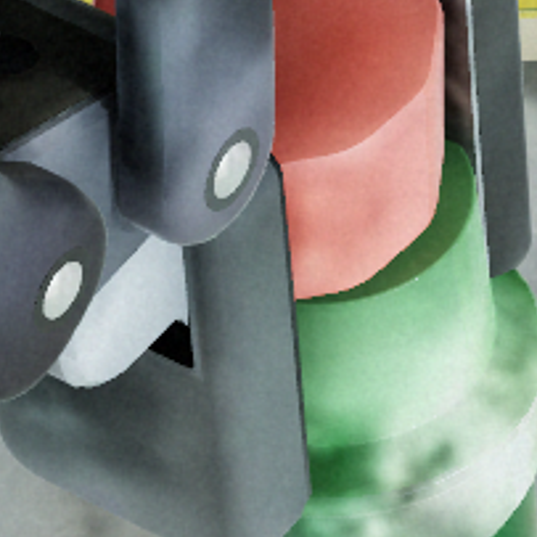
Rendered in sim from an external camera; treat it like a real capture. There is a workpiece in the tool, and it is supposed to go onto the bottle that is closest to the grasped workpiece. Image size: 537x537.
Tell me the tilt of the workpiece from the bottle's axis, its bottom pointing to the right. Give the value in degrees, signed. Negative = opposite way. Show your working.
Bottom at (266, 170)
10 mm back along its center line: (265, 72)
If it were straight, that would be at (254, 64)
The difference has a component of 9.8 px to the right
At about 15.2 px/mm, that's 9.8 / 15.2 = 0.6 mm
Its back end leans asin(0.6 / 10) = 3° that way, so its bottom points to the left
=> -3
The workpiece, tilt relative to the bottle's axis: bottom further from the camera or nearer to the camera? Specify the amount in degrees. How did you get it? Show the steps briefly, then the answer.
If it were straight, the workpiece would be seen about 44° from end-on
It's seen about 40° from end-on
Its back end leans 44 - 40 = 4° nearer to the camera, so its bottom points further from the camera
=> Further, 4 degrees
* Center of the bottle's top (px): (323, 195)
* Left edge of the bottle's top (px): (169, 212)
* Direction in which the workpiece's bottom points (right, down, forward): [0.03, 0.62, 0.78]
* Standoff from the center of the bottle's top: 2.4 mm
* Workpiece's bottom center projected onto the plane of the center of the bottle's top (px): (269, 196)
